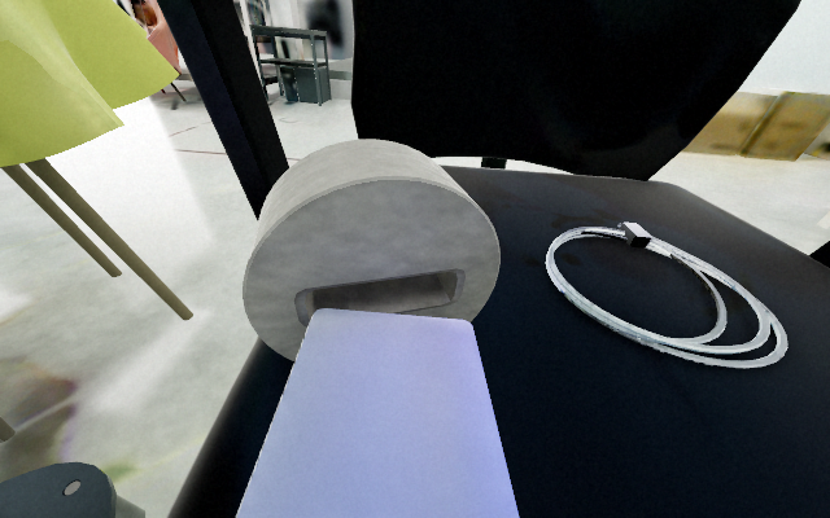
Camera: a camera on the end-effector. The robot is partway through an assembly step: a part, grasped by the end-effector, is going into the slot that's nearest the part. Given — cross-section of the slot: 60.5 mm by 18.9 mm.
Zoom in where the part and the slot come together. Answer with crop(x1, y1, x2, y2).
crop(200, 208, 510, 518)
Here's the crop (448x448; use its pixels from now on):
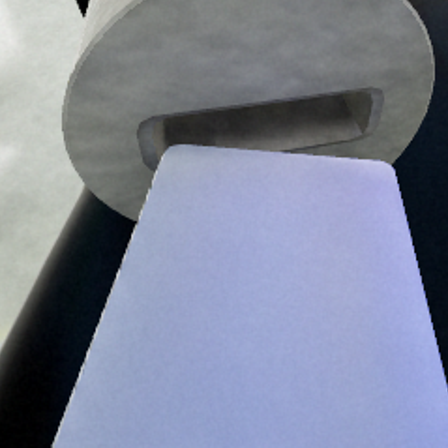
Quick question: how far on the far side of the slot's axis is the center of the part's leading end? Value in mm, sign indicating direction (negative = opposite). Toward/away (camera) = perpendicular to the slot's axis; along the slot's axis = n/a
2
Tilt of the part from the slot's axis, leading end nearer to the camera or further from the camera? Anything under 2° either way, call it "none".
further
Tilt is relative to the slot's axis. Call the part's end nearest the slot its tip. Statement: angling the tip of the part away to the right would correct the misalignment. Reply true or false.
false
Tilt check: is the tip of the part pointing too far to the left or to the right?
right
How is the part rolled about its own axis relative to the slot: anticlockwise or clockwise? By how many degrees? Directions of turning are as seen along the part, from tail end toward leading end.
4° clockwise
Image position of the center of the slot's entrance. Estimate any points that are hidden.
[269, 129]
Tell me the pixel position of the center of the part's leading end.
[280, 168]
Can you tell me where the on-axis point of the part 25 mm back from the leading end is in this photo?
[275, 259]
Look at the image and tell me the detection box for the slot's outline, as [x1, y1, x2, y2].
[148, 89, 375, 170]
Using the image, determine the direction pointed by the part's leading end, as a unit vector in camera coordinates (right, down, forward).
[-0.02, -0.56, 0.83]
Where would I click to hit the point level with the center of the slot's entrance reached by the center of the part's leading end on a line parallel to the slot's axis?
[270, 133]
